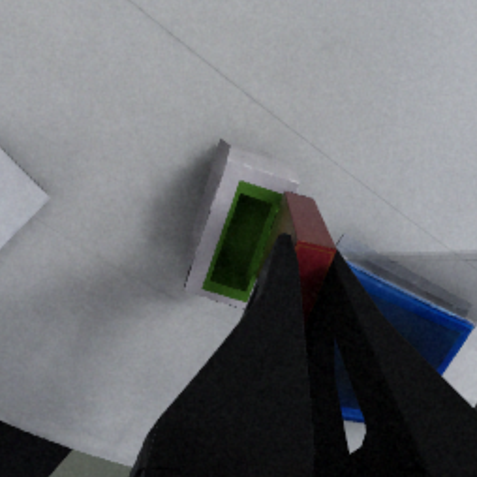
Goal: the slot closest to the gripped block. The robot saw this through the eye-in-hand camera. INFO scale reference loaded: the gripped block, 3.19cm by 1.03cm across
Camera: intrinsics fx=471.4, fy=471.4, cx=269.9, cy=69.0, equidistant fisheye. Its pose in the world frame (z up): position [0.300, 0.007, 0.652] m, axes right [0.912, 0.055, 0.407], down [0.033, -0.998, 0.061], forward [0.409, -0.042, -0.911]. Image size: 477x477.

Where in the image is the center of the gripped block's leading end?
(284, 236)
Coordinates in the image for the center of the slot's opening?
(243, 244)
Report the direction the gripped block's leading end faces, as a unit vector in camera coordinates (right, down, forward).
[-0.05, -0.04, 1.00]
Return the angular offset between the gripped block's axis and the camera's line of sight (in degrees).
23
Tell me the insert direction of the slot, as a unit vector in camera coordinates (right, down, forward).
[-0.04, -0.02, 1.00]
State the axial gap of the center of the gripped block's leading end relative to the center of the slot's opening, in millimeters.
4.7
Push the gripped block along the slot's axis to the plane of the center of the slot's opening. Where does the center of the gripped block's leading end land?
(283, 231)
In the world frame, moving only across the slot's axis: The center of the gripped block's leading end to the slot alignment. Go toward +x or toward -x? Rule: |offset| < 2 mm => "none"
-x
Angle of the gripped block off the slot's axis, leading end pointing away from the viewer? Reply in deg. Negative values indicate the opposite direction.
-1
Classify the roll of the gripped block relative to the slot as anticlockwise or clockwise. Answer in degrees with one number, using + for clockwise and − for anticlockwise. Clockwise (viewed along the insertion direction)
-2
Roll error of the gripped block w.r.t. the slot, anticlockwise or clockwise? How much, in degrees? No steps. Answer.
2° anticlockwise
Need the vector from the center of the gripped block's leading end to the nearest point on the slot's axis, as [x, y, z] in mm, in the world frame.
[-12.6, -5.7, -5.0]
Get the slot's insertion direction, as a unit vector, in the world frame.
[0.37, -0.02, -0.93]
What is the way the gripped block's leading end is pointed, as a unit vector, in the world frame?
[0.36, -0.01, -0.93]
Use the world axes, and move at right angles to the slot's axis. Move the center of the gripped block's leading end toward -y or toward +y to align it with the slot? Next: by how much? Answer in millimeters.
5.7 mm -y
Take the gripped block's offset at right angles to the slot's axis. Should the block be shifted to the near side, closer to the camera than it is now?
No
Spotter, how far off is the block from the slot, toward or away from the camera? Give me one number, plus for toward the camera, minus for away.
+4.2 mm
